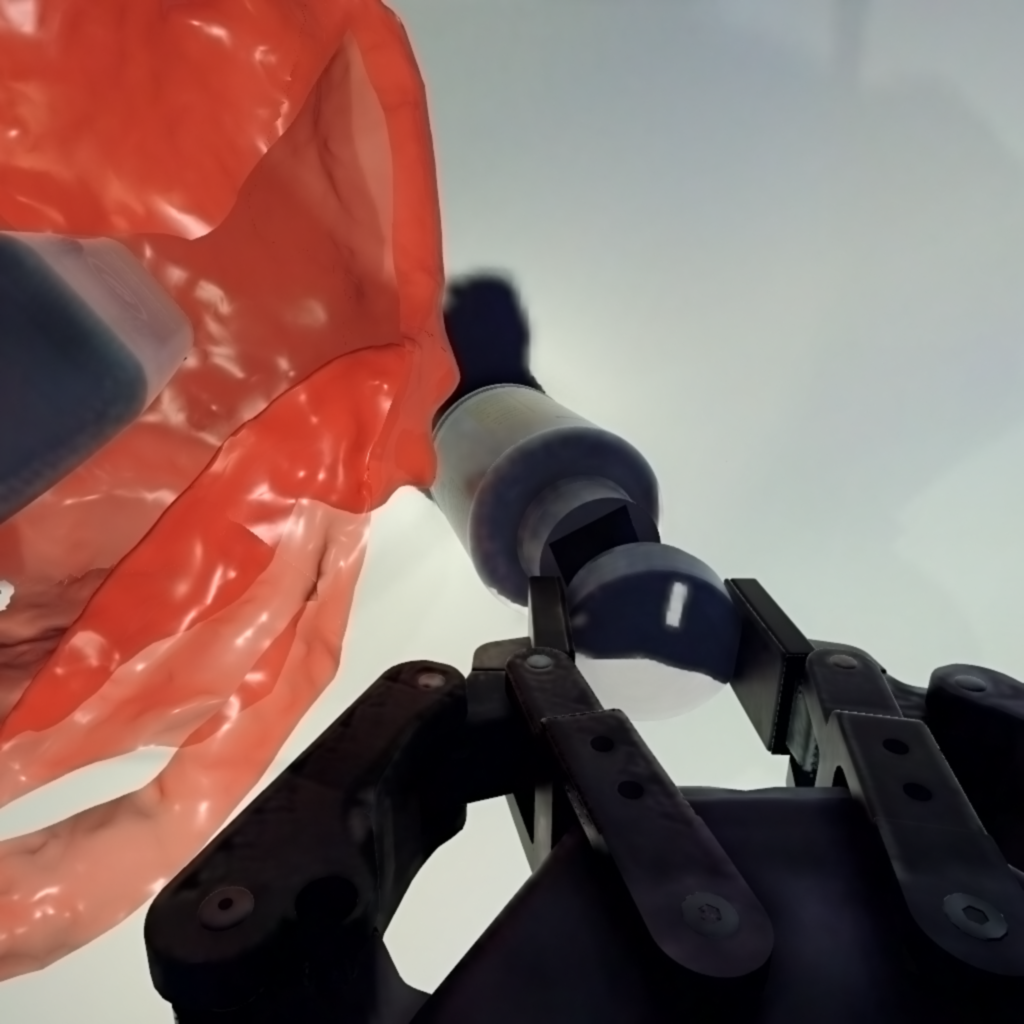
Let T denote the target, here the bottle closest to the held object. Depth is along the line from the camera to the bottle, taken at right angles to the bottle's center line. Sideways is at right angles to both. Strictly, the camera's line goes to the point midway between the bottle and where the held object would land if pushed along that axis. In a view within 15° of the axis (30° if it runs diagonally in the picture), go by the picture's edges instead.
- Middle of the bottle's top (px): (601, 559)
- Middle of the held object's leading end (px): (639, 610)
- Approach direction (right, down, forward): [-0.28, -0.33, 0.90]
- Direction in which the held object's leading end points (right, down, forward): [0.01, -0.44, 0.90]
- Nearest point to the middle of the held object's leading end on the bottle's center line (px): (622, 580)
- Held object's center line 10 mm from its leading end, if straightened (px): (659, 630)
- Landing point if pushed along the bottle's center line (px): (617, 587)

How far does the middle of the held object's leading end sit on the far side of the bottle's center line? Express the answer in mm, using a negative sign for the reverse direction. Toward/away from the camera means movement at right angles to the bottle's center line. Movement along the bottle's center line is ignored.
9

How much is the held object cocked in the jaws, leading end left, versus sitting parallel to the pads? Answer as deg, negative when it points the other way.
-1

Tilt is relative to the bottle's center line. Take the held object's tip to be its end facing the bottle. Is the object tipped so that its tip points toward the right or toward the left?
Its tip points toward the right.

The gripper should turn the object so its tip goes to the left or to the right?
So the tip goes to the left.
